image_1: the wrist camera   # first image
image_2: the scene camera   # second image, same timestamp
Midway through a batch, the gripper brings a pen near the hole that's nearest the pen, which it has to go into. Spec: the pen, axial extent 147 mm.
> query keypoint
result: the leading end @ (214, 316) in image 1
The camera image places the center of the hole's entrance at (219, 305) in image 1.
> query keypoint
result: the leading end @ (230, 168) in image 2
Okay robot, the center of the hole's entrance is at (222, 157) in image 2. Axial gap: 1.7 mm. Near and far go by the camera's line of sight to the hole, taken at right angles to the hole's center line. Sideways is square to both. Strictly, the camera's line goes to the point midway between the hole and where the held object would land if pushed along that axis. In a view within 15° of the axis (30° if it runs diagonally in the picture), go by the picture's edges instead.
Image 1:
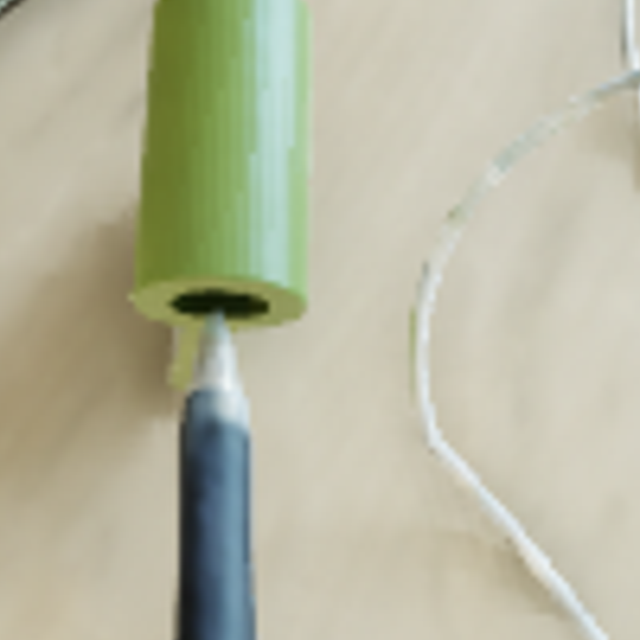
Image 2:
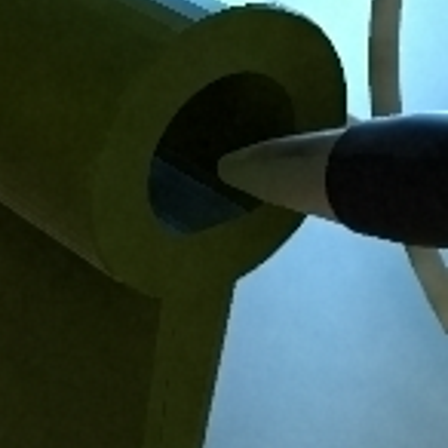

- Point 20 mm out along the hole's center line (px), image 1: (214, 435)
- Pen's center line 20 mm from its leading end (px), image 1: (212, 428)
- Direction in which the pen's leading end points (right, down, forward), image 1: [0.02, -0.68, 0.73]
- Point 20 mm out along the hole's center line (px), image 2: (398, 256)
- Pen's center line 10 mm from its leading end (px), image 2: (314, 173)
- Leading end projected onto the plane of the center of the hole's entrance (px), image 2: (216, 160)
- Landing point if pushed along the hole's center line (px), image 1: (215, 305)
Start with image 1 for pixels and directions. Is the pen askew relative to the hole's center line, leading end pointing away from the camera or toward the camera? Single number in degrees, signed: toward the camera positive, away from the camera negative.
-21
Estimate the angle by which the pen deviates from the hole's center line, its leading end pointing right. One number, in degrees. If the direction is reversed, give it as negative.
-1
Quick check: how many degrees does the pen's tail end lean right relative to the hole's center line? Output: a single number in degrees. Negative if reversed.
1
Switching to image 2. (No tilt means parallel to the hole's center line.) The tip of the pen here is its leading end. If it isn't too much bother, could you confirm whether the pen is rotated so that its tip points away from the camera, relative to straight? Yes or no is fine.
Yes
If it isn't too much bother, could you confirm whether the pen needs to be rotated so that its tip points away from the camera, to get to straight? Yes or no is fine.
No
